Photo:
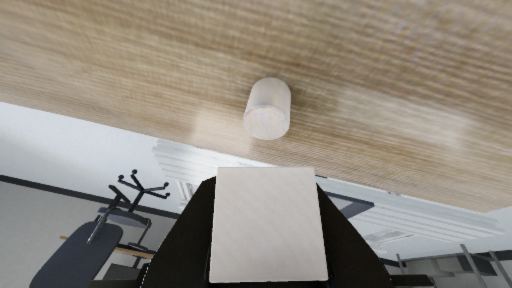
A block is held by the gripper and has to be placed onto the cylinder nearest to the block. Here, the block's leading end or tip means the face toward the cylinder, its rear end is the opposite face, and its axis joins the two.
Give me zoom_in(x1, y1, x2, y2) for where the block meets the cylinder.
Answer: zoom_in(150, 28, 410, 288)
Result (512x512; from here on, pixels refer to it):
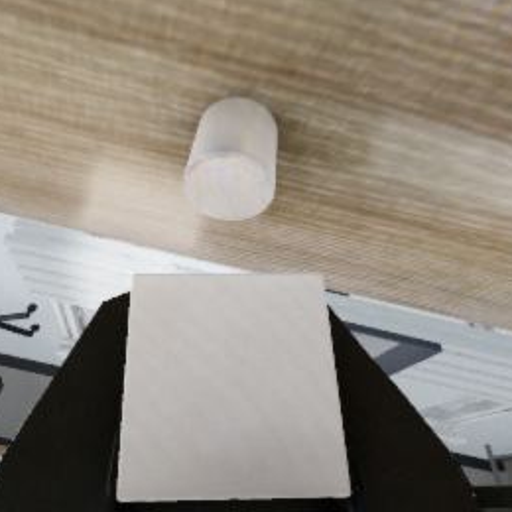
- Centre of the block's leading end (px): [214, 298]
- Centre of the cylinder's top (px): [227, 190]
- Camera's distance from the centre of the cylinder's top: 10.8 cm
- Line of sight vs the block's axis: 83°
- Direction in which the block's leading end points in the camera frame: [-0.01, -0.95, 0.33]
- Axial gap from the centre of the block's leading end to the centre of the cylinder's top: 38.5 mm
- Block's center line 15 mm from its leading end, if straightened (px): [204, 361]
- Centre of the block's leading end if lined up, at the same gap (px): [209, 300]
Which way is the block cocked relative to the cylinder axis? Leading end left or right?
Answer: Left
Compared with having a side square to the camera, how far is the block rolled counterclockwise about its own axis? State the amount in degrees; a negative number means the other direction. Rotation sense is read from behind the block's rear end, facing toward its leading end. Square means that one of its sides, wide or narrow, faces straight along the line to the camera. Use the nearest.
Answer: -4
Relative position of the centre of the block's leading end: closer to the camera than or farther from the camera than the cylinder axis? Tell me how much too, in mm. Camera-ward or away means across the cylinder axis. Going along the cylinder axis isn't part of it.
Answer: 1.3 mm closer
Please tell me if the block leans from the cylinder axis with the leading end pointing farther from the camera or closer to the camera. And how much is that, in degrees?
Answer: 21° closer
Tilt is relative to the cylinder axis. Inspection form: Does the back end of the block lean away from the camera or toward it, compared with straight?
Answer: The back end leans 21° away from the camera.
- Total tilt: 23°
